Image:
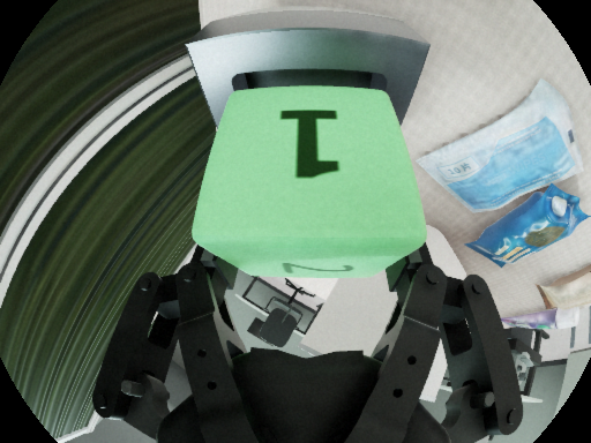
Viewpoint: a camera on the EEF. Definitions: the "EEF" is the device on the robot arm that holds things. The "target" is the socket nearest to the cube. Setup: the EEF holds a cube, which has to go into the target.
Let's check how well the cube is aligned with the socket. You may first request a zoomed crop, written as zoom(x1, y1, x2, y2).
zoom(170, 40, 490, 360)
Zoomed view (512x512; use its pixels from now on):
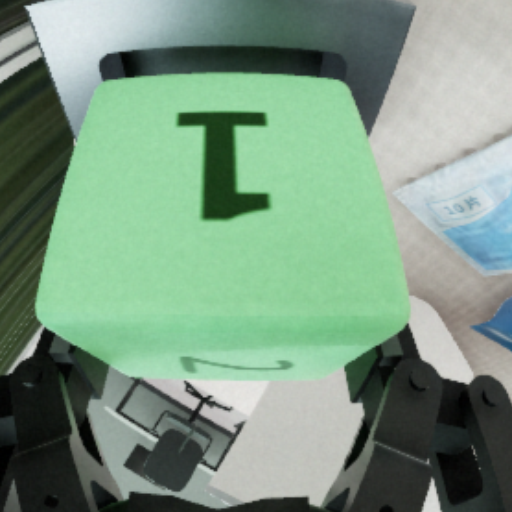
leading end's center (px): (225, 154)
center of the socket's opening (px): (226, 138)
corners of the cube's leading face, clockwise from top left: (98, 79), (352, 79), (308, 212), (141, 211)
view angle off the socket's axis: 42°
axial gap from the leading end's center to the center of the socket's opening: 5.1 mm
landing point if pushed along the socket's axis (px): (225, 144)
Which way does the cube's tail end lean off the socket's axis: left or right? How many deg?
left, 1°
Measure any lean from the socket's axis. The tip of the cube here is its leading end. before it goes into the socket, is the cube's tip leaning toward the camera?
yes
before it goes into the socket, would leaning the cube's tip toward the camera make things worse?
yes
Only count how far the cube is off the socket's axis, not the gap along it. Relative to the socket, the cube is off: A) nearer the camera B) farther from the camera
B
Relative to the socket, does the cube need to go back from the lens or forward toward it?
Forward toward the lens, 3.1 mm.
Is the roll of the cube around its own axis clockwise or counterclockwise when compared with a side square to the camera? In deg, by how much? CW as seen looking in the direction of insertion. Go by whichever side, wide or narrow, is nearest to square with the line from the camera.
clockwise, 1°
